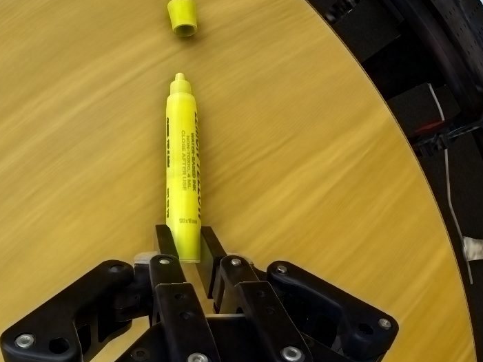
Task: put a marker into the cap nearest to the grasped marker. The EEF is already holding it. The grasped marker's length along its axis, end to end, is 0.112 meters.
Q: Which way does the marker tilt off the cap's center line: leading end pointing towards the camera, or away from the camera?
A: Away
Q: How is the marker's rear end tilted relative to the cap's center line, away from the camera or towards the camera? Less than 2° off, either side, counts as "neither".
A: Towards
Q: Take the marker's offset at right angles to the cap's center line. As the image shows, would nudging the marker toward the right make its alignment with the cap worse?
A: No
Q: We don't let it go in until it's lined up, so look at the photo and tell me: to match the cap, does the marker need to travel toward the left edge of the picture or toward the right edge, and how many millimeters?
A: Toward the right edge, 6.9 mm
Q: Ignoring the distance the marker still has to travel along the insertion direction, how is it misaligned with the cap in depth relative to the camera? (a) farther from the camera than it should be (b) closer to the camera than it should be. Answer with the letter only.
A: b
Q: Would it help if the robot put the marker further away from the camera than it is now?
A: Yes
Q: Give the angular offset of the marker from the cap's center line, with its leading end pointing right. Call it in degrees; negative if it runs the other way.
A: 3
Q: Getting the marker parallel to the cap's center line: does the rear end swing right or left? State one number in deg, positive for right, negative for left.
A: 3
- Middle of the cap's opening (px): (185, 30)
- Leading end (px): (179, 72)
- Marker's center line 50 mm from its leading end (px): (182, 148)
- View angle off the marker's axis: 55°
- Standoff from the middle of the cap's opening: 34.1 mm
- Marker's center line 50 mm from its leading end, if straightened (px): (187, 151)
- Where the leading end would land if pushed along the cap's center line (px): (173, 27)
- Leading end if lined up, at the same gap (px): (191, 74)
